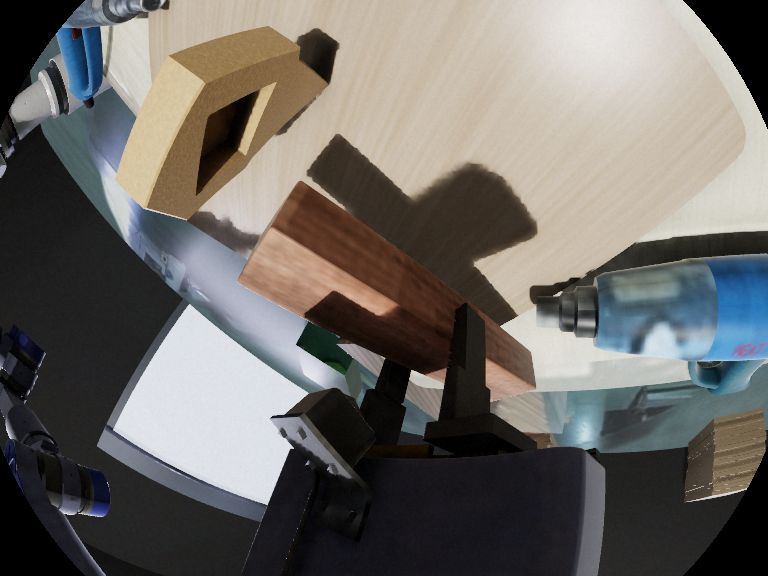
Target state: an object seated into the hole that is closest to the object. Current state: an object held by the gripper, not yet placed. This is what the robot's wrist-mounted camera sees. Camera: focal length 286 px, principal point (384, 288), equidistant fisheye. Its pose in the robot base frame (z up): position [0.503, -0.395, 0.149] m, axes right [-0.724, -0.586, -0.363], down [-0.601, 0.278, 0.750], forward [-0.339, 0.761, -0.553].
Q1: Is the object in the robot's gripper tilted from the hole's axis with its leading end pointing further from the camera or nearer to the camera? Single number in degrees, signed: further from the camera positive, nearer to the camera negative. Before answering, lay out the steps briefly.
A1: Leading end at (264, 231)
50 mm back along its center line: (362, 291)
If it were straight, that would be at (359, 306)
The difference has a component of 4.9 px further from the camera
At about 0.7 px/mm, that's 4.9 / 0.7 = 7.0 mm
Its back end leans asin(7.0 / 50) = 8° that way, so its leading end points nearer to the camera
Answer: -8

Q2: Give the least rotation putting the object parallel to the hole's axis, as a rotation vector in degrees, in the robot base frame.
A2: [0, 10, 3]

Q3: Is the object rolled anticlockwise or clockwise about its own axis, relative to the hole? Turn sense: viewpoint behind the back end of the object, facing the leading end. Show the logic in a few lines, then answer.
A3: Across its leading end, its midline runs from (249, 259) to (278, 209)
Matched to the hole, that would run from (247, 262) to (280, 205)
So it's rolled about 12° clockwise
Answer: Clockwise

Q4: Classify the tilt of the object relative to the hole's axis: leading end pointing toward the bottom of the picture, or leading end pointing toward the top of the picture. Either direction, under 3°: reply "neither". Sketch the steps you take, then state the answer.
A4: Leading end at (264, 231)
50 mm back along its center line: (362, 291)
If it were straight, that would be at (359, 306)
The difference has a component of 13.7 px toward the top of the picture
At about 2.28 px/mm, that's 13.7 / 2.28 = 6.0 mm
Its back end leans asin(6.0 / 50) = 7° that way, so its leading end points toward the bottom of the picture
Answer: Down

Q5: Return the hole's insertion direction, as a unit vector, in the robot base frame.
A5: [1.00, 0.00, 0.00]

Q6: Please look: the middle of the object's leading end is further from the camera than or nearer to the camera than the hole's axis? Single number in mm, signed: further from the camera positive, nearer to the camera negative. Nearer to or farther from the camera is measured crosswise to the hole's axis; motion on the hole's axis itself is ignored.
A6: 16.0

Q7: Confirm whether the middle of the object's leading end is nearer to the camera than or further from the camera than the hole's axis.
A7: Further
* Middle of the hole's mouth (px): (231, 139)
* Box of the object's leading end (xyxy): [235, 178, 300, 283]
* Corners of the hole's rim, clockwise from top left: (208, 116), (277, 81), (246, 154), (195, 196)
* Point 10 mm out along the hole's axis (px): (250, 155)
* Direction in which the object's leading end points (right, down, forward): [-0.75, -0.47, -0.47]

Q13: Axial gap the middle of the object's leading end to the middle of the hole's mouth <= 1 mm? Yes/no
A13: No
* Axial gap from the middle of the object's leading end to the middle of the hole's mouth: 30.1 mm
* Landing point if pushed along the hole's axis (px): (210, 186)
